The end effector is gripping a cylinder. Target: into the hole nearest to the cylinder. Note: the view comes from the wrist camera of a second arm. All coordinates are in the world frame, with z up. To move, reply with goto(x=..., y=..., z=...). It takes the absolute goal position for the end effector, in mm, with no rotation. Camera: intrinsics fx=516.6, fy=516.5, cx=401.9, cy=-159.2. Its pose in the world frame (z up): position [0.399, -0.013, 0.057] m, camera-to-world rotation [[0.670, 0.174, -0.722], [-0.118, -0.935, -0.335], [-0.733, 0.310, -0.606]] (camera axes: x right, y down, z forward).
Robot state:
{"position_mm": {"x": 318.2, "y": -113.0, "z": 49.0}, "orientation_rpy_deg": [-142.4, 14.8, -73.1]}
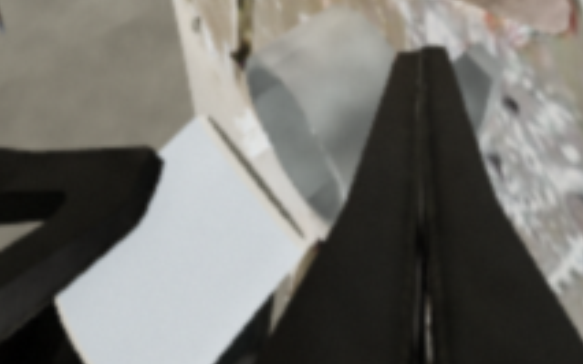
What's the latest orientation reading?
[-142.4, 14.8, -73.1]
